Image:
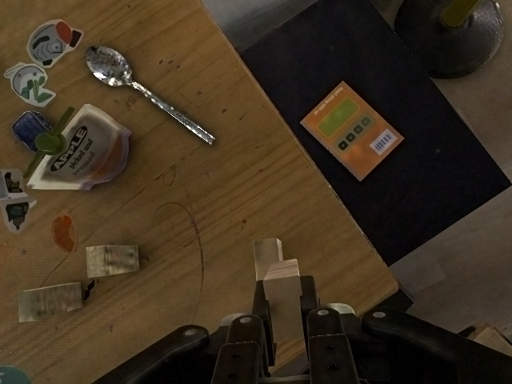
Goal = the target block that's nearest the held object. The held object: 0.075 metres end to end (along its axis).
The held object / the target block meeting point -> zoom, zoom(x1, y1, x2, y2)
zoom(220, 190, 360, 330)
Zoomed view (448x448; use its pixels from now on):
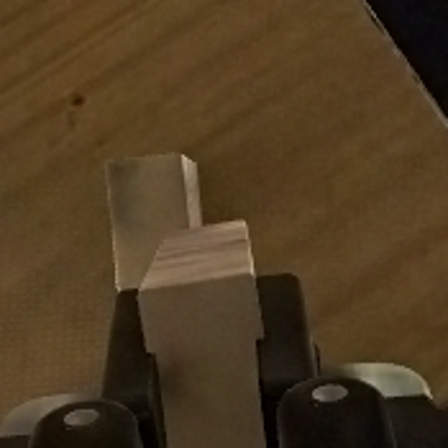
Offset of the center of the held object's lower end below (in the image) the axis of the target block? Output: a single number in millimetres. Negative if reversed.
12.4
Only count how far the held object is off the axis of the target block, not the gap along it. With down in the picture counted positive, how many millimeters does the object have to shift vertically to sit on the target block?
-12.4 mm
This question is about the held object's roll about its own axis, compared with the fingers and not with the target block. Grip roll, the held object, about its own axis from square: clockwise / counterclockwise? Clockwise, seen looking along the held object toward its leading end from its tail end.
counterclockwise
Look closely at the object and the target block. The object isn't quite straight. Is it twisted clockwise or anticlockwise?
anticlockwise
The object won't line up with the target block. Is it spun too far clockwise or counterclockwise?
It's spun 3.4° too far counterclockwise.
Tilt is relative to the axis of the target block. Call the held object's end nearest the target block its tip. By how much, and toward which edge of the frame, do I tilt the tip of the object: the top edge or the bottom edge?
2.2° toward the bottom edge
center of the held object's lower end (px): [216, 294]
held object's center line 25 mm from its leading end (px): [216, 315]
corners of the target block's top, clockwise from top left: [103, 160], [181, 151], [196, 285], [117, 293]
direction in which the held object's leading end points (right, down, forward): [0.08, 0.08, 0.99]
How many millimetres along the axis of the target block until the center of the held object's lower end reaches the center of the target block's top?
Unclear when looking along the axis: roughly 0 to 26 mm. A side view would help.
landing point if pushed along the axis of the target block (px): [217, 289]
